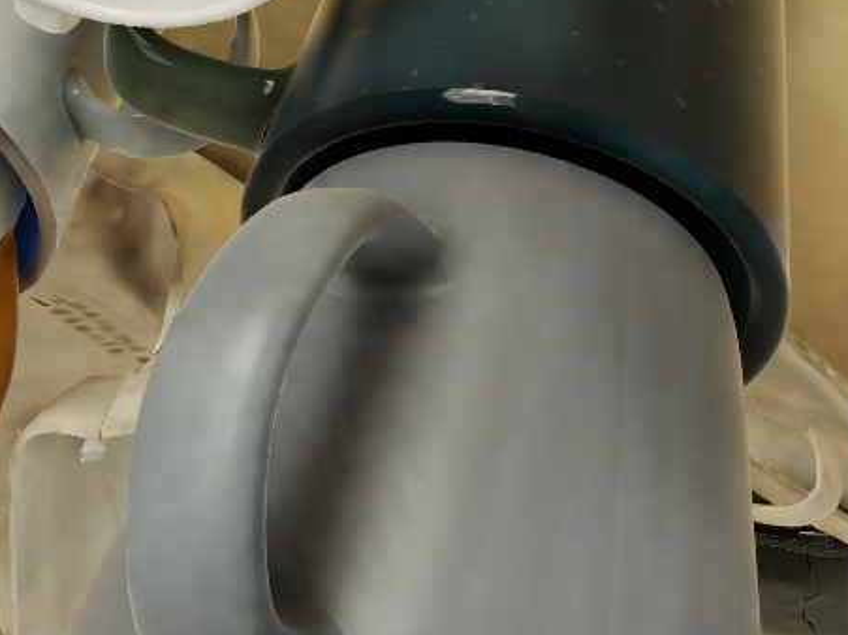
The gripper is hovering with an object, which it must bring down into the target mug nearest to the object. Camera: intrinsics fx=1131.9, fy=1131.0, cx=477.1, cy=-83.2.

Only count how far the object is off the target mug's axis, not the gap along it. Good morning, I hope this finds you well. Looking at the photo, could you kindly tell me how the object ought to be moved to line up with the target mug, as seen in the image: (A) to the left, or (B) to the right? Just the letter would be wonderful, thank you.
B

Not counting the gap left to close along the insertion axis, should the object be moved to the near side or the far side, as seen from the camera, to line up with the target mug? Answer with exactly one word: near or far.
far
